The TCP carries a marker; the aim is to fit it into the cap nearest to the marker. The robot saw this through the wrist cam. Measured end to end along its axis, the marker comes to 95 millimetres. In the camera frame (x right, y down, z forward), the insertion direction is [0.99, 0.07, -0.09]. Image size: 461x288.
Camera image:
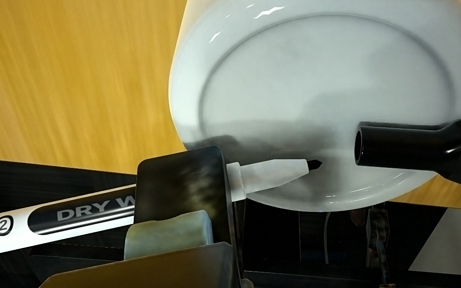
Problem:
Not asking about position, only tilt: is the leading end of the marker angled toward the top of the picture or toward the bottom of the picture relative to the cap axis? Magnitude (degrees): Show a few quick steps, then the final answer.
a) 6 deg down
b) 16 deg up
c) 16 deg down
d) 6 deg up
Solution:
Leading end at [322, 162]
50 mm back along its center line: [135, 203]
If it were straight, that would be at [132, 149]
The difference has a component of 53.6 px toward the bottom of the picture
At about 3.78 px/mm, that's 53.6 / 3.78 = 14.2 mm
Its rear end leans asin(14.2 / 50) = 16° that way, so its leading end points toward the top of the picture
Answer: b
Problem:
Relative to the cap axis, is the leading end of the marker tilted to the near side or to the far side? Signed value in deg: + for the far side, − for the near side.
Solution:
1
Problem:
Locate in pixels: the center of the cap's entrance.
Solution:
[357, 145]
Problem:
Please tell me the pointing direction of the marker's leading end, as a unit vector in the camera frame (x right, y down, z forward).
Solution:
[0.97, -0.22, -0.06]
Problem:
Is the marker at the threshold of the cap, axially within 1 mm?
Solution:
no
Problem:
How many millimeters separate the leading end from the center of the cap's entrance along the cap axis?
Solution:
8.0 mm
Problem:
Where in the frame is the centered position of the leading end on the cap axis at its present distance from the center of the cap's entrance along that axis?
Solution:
[325, 143]
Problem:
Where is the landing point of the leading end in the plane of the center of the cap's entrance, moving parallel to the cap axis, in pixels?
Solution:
[354, 164]
